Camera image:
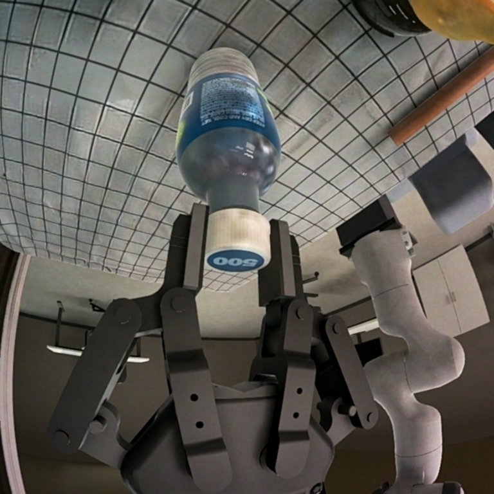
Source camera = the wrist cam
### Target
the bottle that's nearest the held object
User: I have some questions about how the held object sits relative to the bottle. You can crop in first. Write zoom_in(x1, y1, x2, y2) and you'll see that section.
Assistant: zoom_in(180, 190, 280, 290)
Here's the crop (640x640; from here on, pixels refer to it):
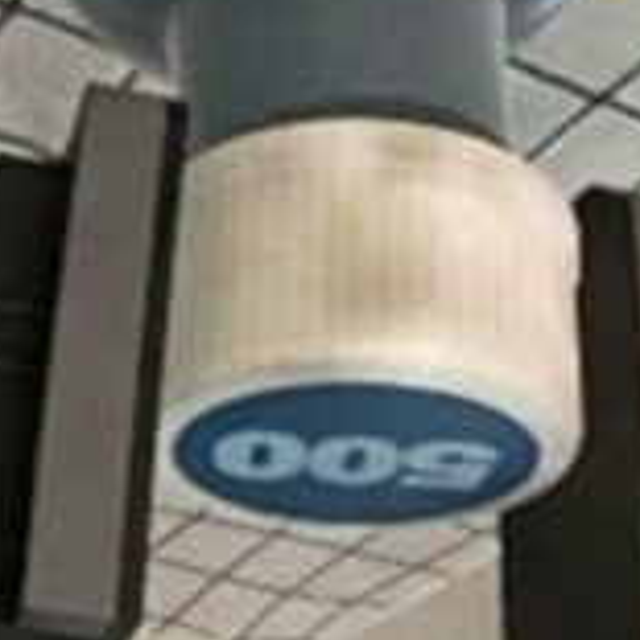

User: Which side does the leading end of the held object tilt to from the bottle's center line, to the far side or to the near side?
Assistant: near side

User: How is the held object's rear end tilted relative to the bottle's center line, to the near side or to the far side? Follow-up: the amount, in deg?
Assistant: far side, 3 deg

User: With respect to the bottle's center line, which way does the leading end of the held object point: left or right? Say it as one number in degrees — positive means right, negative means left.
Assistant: 5

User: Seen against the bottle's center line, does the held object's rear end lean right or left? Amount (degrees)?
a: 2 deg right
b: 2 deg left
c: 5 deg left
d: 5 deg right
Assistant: c
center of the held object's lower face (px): (358, 242)
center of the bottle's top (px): (350, 204)
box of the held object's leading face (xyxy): [141, 118, 576, 340]
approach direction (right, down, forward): [-0.10, -0.87, 0.49]
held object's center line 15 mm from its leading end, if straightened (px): (376, 426)
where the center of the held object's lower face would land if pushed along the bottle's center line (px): (354, 206)
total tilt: 6 deg
